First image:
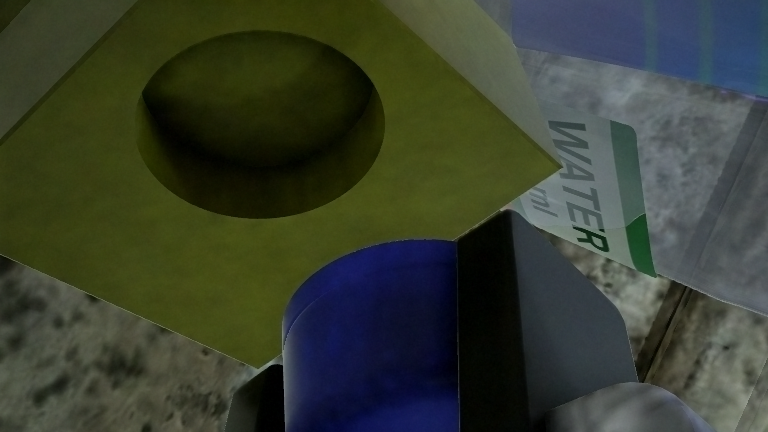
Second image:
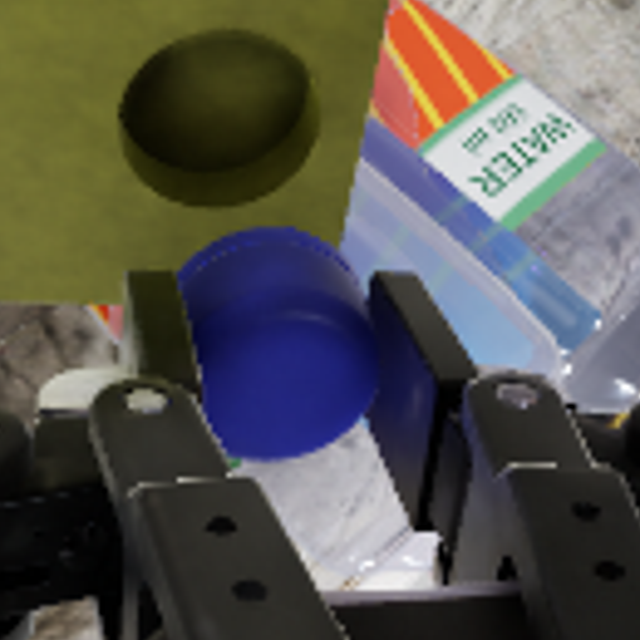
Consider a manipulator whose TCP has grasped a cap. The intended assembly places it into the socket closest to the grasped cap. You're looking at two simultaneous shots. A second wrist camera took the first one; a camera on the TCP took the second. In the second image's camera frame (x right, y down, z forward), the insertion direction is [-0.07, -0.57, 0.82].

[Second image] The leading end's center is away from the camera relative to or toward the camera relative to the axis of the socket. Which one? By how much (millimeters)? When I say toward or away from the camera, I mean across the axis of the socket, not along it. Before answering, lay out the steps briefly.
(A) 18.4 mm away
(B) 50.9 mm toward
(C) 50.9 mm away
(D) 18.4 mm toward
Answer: The second image: leading end at (262, 313), socket at (220, 122)
The first image: leading end at (409, 323), socket at (262, 134)
Let g be the gap along the axis, d the offset away from the second image's camera, and s the offset to the right in the second image
s ≈ -0.2 mm
In the second image it looks 29.1 mm out along the axis: 0.51 g + 0.86 d = 29.1
In the first image it looks 16.1 mm across the axis (right is positive): 0.88 d + 0.47 s = 16.1
Solving: g = 26.0 mm, d = 18.4 mm
So: A
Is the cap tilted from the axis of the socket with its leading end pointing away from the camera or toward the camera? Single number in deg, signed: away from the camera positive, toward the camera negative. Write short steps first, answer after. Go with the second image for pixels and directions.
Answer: Leading end at (262, 313)
10 mm back along its center line: (271, 354)
If it were straight, that would be at (272, 358)
The difference has a component of 3.2 px toward the camera
At about 5.15 px/mm, that's 3.2 / 5.15 = 0.6 mm
Its back end leans asin(0.6 / 10) = 3° that way, so its leading end points away from the camera
So: 3
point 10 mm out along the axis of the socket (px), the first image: (266, 187)
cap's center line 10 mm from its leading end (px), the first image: (419, 393)
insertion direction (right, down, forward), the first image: [-0.14, -0.73, 0.67]
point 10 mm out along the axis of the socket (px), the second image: (227, 155)
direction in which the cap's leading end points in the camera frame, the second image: [-0.06, -0.52, 0.85]
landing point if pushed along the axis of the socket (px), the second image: (240, 214)
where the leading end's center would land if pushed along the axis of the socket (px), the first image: (380, 174)
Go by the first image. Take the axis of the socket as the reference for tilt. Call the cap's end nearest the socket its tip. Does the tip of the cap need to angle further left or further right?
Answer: Further left
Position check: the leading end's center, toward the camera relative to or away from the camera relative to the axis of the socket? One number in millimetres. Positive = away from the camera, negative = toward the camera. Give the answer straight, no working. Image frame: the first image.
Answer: 10.3
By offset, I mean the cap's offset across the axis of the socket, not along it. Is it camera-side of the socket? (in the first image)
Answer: No.
